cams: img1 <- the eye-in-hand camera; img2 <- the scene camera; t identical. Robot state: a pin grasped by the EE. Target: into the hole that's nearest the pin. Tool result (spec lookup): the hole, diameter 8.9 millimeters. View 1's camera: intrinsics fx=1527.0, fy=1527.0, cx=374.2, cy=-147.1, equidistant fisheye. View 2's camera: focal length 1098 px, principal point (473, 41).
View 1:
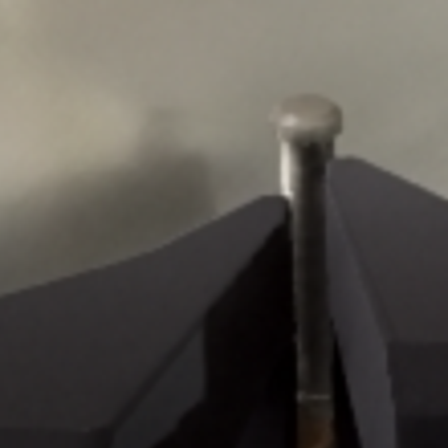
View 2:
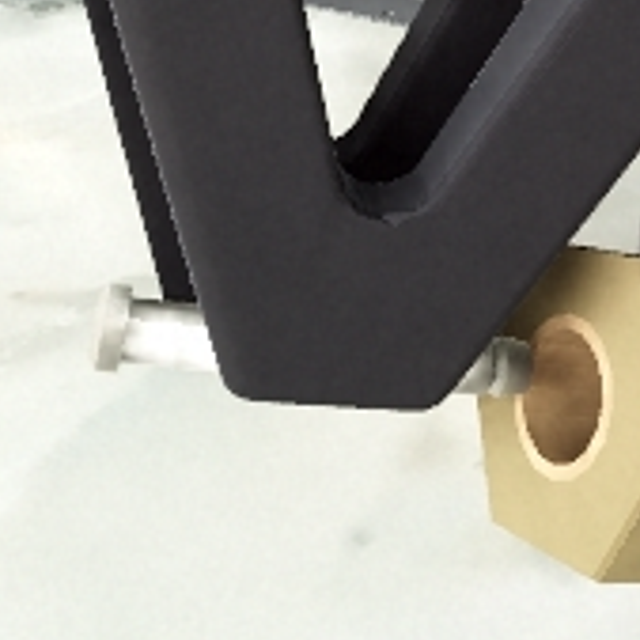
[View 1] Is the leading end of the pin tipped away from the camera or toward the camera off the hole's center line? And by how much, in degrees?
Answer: toward, 4°

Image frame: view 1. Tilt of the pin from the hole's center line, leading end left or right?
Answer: left

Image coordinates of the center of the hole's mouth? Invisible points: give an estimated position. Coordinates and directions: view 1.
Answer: (280, 427)

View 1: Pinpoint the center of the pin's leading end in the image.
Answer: (319, 410)

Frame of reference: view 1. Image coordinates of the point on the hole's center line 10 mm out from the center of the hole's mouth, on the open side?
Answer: (245, 346)

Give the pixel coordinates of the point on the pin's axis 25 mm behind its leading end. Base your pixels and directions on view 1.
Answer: (308, 156)

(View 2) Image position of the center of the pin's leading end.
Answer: (524, 368)

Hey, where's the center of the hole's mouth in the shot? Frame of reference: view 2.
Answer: (560, 395)

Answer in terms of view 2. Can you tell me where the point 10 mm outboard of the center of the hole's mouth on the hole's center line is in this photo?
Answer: (436, 384)

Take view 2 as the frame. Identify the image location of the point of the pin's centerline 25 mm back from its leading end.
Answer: (164, 333)

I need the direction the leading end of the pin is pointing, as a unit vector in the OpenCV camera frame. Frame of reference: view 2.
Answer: [0.95, 0.17, 0.25]

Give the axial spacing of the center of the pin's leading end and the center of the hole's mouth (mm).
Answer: 0.8 mm

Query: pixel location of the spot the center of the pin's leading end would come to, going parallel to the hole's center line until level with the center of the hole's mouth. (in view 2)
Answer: (533, 369)

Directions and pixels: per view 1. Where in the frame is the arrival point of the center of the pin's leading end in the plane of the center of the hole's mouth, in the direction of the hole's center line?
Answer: (322, 416)

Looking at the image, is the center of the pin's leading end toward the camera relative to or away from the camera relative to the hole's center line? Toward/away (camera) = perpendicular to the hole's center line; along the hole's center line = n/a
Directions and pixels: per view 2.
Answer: away

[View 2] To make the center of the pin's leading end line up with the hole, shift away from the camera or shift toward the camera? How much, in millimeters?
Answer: toward, 3.4 mm
